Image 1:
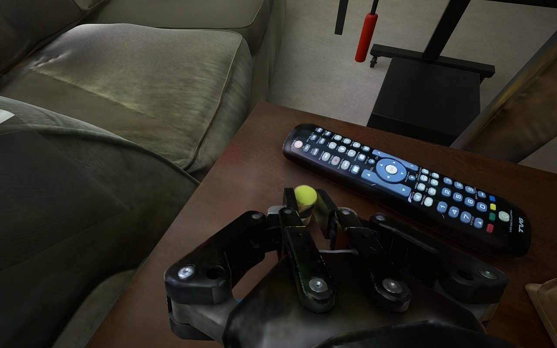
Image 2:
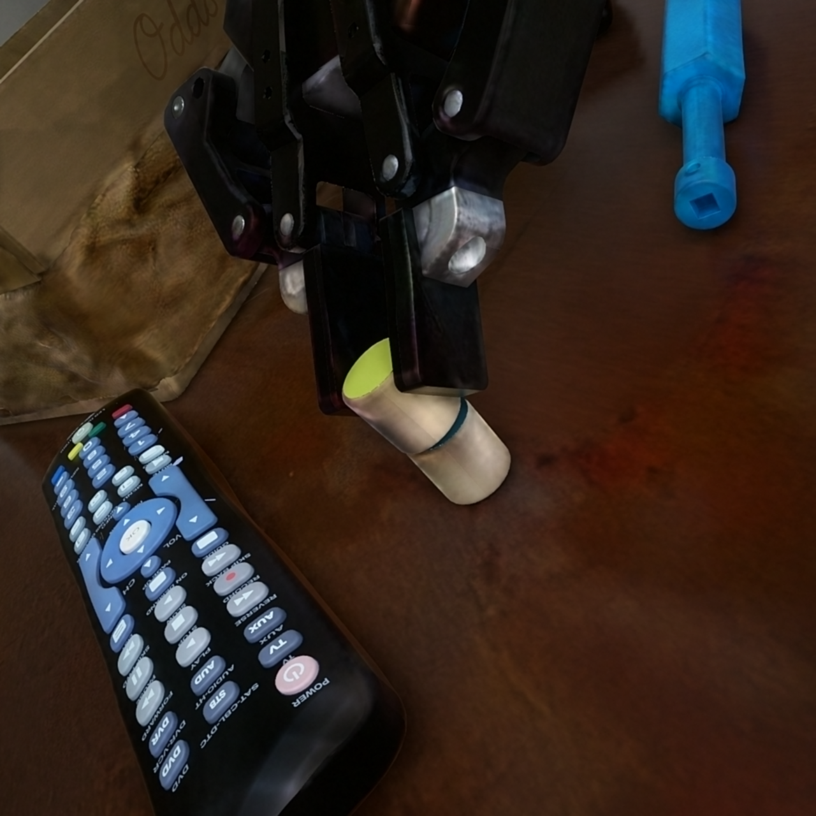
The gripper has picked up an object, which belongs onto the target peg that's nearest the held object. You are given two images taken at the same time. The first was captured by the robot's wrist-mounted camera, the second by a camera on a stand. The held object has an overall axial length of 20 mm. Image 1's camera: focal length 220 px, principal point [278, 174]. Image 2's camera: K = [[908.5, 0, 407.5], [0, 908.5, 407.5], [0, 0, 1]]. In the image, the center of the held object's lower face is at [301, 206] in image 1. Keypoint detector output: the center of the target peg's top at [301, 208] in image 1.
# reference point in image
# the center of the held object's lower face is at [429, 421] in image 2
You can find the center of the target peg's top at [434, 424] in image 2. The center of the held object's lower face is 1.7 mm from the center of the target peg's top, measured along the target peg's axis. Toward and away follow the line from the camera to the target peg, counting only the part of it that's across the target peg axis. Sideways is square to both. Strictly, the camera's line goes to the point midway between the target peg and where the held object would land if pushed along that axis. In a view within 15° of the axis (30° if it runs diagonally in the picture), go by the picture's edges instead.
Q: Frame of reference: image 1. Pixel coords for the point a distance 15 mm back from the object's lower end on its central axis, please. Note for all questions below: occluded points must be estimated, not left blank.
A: [304, 197]
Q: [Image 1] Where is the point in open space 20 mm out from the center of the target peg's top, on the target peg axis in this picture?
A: [303, 196]
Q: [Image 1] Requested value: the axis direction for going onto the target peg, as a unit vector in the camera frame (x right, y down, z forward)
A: [0.01, 0.57, 0.82]
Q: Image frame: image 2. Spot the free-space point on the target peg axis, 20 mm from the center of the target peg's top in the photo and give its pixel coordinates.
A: [381, 365]
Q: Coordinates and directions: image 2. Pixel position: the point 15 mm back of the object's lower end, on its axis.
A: [385, 381]
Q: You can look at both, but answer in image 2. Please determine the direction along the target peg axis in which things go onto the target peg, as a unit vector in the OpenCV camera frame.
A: [0.57, 0.63, 0.53]
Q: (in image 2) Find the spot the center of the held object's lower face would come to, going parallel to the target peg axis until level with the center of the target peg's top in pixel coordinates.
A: [434, 426]
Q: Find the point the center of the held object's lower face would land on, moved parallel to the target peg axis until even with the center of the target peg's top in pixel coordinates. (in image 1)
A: [301, 207]
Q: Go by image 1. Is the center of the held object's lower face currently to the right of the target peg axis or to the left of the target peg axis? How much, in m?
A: left, 0.0003 m
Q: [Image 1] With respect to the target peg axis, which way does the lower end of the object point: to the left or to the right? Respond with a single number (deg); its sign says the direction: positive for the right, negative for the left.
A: -4
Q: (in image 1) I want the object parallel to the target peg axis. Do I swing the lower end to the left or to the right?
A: right
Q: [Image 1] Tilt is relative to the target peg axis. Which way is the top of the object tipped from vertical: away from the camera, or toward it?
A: away
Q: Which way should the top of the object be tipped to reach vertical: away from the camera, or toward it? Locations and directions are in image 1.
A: toward
